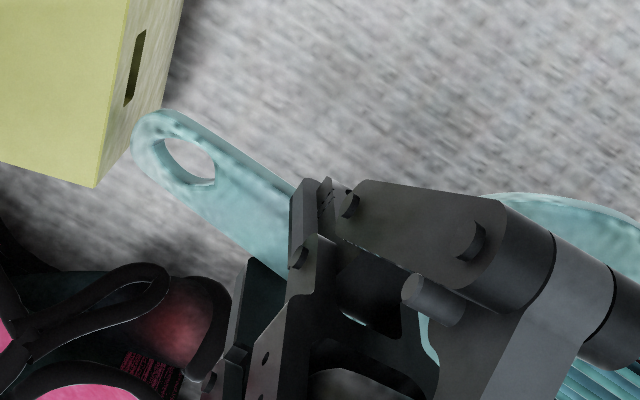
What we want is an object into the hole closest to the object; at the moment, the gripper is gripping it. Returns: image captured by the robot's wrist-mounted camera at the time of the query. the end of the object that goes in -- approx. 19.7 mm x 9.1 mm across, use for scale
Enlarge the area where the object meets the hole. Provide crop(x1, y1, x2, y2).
crop(10, 0, 320, 310)
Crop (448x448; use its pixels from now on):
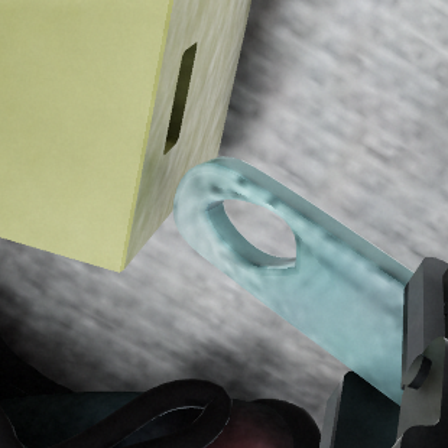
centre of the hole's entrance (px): [180, 98]
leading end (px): [187, 179]
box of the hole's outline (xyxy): [162, 40, 198, 157]
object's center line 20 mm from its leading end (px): [272, 240]
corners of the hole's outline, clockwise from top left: [182, 52], [198, 40], [178, 141], [162, 157]
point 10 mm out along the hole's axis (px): [232, 115]
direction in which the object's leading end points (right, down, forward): [-0.81, -0.58, 0.02]
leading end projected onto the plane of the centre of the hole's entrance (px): [162, 171]
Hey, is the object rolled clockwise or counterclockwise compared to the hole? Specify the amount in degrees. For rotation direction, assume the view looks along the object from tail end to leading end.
2° clockwise
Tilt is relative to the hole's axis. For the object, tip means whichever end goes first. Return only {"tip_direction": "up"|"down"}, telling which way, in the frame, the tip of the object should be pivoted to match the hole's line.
{"tip_direction": "down"}
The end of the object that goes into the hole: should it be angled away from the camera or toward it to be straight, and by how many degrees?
Toward the camera, 7°
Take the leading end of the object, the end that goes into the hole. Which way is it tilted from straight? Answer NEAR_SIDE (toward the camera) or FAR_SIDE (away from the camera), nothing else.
FAR_SIDE
